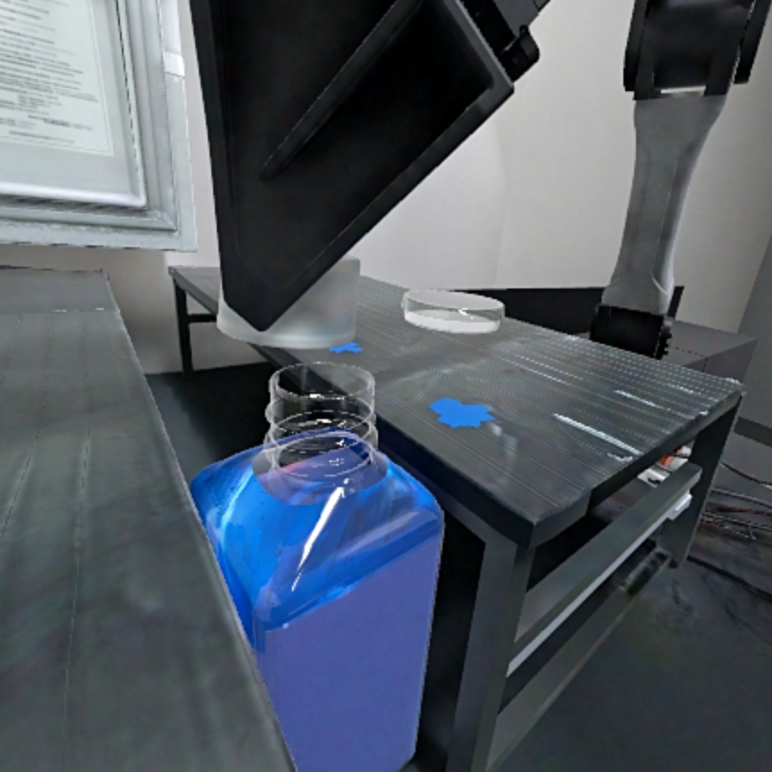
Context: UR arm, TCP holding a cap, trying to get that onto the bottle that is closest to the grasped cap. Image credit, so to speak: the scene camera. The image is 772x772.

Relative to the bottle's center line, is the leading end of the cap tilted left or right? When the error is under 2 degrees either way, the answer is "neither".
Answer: Left
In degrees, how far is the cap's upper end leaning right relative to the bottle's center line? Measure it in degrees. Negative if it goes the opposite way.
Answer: 5
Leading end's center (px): (289, 330)
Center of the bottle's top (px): (323, 377)
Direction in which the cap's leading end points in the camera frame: [-0.18, 0.94, 0.28]
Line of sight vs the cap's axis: 75 degrees
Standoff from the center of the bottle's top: 15 mm
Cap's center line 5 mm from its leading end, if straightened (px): (289, 314)
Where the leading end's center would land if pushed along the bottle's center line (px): (290, 375)
